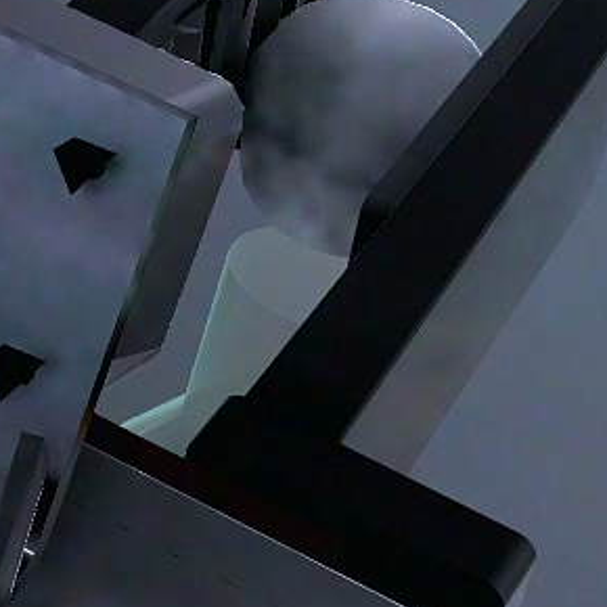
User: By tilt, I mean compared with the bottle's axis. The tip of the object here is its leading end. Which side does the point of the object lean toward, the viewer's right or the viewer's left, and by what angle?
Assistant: The viewer's right, 6°

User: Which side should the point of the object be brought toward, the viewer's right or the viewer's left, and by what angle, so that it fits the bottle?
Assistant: The viewer's left, 6°

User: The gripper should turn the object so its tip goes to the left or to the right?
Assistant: So the tip goes to the left.

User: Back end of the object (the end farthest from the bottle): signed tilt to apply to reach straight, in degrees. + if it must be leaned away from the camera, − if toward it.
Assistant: 26°

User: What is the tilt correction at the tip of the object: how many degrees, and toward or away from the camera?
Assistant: 26° toward the camera

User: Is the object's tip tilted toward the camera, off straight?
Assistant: No.
